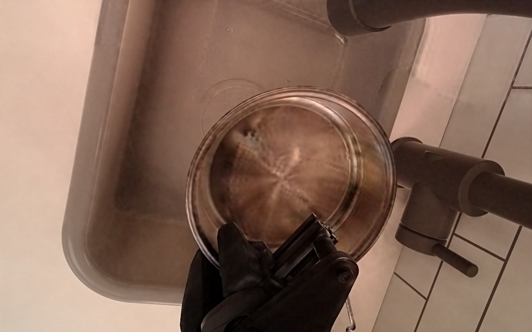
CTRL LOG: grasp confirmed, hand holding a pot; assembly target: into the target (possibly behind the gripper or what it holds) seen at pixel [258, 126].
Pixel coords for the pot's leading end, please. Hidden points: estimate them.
(281,176)

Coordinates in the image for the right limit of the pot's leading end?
(355,173)

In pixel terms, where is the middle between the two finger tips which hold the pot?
(229,247)

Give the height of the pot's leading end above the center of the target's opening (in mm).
29 mm

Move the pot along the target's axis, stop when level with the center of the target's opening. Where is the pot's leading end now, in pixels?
(265,164)

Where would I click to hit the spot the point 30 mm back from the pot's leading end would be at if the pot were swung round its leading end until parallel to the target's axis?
(303,194)

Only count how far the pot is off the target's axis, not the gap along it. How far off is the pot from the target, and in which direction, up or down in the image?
23 mm down

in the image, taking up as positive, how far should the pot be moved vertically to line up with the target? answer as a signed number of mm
+23 mm

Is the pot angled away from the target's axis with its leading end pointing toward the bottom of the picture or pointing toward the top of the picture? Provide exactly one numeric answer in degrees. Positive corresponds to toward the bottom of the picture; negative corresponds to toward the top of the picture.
-3

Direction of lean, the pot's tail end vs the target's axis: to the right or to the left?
left

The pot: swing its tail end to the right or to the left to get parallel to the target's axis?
right
